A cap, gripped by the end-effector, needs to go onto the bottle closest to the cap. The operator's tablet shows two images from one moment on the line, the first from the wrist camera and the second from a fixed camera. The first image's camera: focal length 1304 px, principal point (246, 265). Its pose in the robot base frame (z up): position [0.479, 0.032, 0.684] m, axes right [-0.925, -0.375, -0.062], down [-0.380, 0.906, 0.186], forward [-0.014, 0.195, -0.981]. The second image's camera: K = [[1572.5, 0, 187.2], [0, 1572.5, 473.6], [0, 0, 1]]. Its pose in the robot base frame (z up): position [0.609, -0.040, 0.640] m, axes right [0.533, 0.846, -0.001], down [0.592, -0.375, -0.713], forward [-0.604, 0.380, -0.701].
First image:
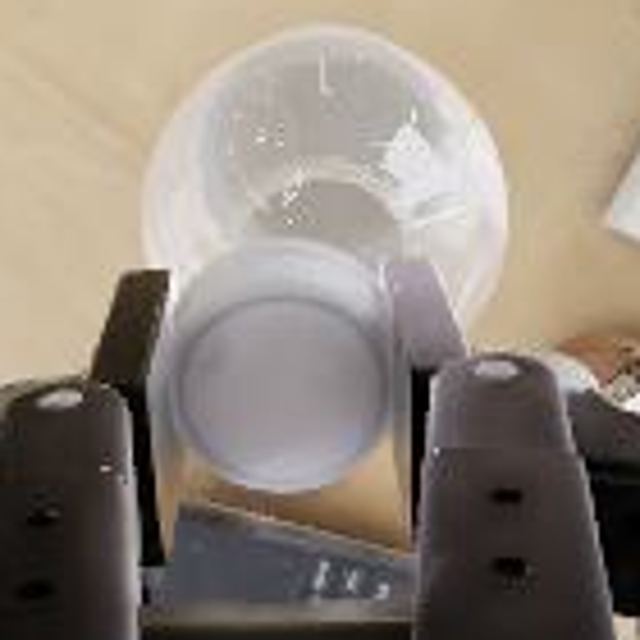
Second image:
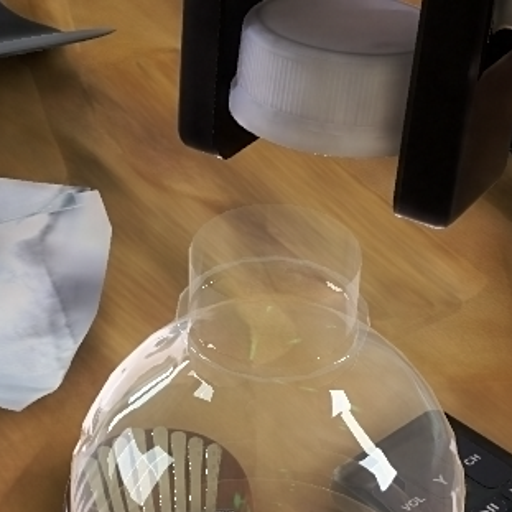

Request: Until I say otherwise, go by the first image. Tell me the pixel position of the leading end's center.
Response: (283, 347)
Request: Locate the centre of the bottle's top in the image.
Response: (322, 252)
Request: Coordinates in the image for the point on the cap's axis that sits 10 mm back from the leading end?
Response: (284, 383)
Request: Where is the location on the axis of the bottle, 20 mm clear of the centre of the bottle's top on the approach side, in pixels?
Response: (321, 280)
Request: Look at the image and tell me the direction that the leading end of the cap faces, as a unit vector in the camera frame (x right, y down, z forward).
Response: [0.02, -0.36, 0.93]
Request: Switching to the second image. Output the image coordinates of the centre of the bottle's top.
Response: (272, 309)
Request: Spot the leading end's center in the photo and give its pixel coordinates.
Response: (337, 114)
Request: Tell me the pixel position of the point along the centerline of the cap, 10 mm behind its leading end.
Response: (347, 38)
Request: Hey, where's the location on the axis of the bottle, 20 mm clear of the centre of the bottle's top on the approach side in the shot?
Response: (278, 190)
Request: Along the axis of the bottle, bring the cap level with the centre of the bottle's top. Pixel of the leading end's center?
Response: (324, 298)
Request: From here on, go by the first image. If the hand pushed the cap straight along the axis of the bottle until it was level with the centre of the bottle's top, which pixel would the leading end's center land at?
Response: (290, 295)
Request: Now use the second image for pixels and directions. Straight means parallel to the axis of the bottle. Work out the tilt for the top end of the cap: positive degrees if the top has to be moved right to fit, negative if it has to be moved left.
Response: -3°
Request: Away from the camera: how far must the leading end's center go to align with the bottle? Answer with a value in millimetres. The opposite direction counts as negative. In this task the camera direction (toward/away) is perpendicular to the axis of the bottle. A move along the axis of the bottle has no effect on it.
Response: -3.2
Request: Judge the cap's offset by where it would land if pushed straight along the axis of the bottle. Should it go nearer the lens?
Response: Yes
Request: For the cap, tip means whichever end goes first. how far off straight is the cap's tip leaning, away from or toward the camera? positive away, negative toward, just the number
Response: -10°
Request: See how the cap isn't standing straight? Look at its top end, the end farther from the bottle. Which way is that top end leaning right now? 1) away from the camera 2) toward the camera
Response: 1
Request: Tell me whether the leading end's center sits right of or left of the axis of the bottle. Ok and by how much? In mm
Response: 7.1 mm right
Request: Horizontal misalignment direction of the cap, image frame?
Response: right
